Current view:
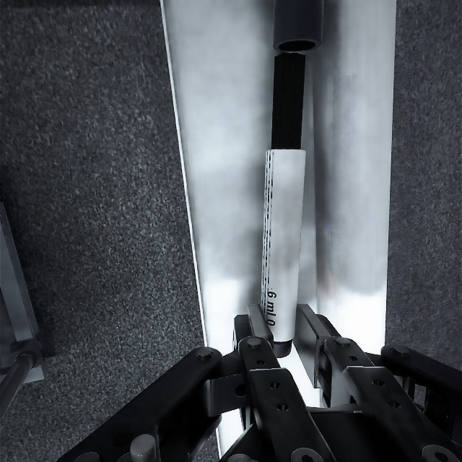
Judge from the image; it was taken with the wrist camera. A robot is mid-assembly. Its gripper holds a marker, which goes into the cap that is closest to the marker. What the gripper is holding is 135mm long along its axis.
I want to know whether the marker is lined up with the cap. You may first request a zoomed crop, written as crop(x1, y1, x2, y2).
crop(220, 0, 360, 140)
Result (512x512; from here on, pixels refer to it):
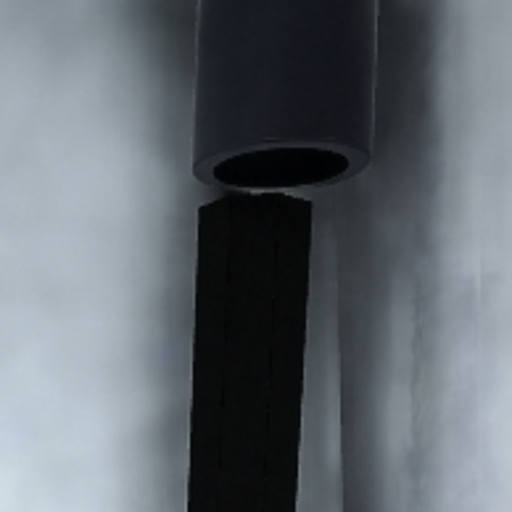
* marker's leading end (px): [255, 212]
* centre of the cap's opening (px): [280, 165]
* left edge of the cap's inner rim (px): [212, 169]
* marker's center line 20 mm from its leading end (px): [246, 392]
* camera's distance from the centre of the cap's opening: 15.8 cm
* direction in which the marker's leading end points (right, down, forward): [0.02, -0.98, -0.18]
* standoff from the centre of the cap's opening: 4 mm
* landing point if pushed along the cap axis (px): [256, 173]
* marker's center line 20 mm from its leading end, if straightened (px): [249, 394]
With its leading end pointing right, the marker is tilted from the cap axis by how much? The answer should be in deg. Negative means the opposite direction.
1
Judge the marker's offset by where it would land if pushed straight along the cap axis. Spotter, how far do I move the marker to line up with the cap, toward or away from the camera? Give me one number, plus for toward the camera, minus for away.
+3 mm
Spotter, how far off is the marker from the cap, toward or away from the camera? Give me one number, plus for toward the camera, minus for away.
-3 mm
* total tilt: 4°
